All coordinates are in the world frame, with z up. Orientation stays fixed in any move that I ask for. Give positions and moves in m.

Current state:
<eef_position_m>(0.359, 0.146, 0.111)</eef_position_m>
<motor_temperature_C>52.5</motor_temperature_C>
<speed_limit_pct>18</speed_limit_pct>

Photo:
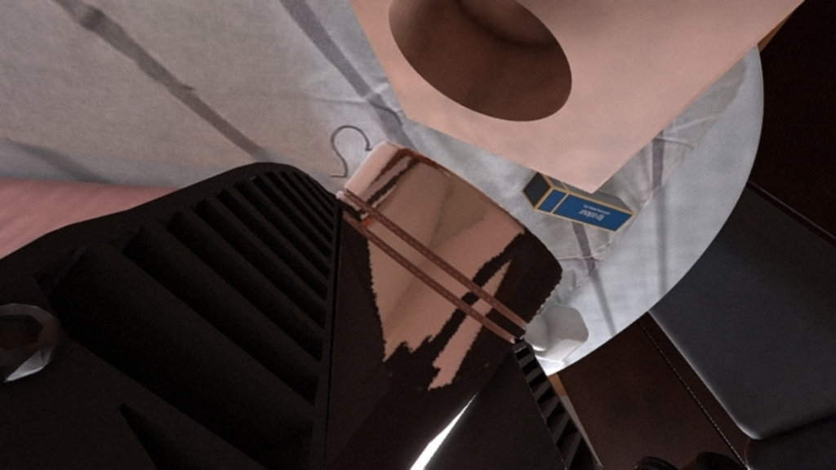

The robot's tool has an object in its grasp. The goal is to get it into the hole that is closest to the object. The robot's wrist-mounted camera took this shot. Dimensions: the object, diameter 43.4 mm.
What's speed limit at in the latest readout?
18%
